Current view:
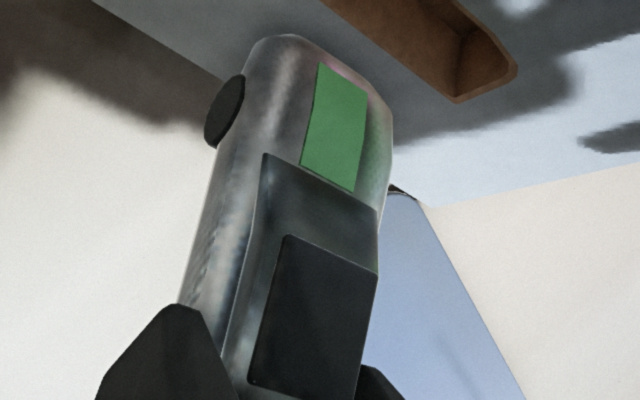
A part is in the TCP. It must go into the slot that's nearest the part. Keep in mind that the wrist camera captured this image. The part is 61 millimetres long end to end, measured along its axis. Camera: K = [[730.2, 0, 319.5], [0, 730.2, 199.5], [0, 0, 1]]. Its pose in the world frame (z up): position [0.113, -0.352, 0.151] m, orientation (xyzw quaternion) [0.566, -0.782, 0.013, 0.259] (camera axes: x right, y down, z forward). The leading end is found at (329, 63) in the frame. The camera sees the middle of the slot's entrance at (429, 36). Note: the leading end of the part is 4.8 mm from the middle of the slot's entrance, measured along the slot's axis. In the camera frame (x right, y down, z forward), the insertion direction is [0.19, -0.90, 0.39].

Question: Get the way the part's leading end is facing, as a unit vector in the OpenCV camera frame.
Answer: [0.22, -0.92, 0.33]
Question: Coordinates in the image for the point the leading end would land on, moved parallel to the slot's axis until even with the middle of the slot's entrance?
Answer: (336, 33)
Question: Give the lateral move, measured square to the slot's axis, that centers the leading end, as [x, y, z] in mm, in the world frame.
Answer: [-2.3, -8.9, 8.1]
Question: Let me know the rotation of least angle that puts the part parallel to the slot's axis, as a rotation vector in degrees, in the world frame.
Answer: [2, 3, -1]
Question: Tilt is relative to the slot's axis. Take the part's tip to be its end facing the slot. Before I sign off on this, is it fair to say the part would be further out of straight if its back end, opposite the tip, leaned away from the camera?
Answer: Yes
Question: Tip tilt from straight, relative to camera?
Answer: 4° toward the camera.
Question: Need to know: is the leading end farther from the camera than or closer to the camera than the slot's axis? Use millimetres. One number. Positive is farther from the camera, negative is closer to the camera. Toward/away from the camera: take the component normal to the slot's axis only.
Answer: 3.1
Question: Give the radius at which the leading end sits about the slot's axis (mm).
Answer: 12.3 mm
